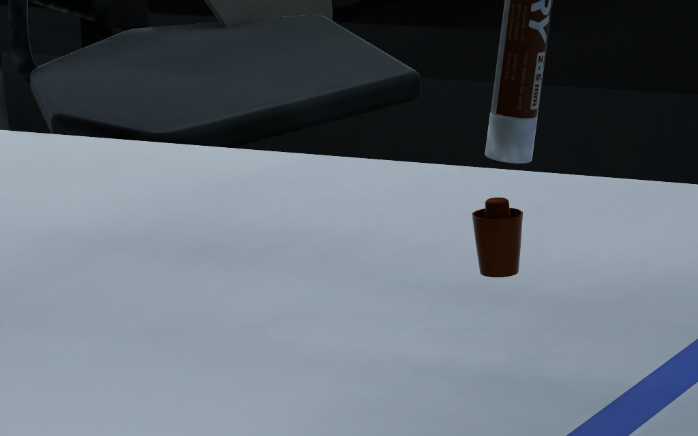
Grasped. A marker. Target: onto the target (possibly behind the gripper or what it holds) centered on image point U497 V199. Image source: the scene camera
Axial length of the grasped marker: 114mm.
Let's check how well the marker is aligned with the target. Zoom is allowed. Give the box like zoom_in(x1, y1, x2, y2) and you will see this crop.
zoom_in(430, 50, 600, 220)
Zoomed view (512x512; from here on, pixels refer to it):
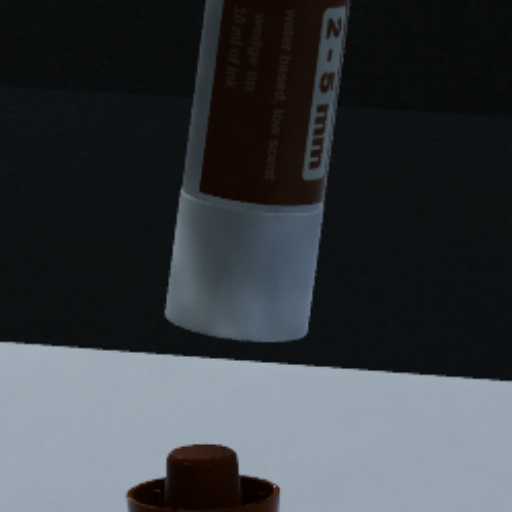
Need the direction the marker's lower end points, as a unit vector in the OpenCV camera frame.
[-0.11, 0.96, 0.24]
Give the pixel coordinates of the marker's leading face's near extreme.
(236, 340)
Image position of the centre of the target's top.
(201, 451)
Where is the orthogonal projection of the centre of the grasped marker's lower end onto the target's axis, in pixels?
(197, 329)
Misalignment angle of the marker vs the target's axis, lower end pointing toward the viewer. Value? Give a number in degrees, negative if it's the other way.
1
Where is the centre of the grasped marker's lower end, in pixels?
(235, 325)
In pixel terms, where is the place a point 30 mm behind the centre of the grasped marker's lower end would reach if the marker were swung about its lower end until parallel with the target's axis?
(228, 88)
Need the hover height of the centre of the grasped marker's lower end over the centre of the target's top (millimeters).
15.6 mm
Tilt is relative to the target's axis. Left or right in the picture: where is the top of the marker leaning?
Right
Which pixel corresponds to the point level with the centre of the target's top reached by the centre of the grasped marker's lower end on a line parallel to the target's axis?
(239, 446)
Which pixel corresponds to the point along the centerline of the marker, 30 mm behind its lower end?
(266, 89)
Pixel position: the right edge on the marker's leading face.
(307, 333)
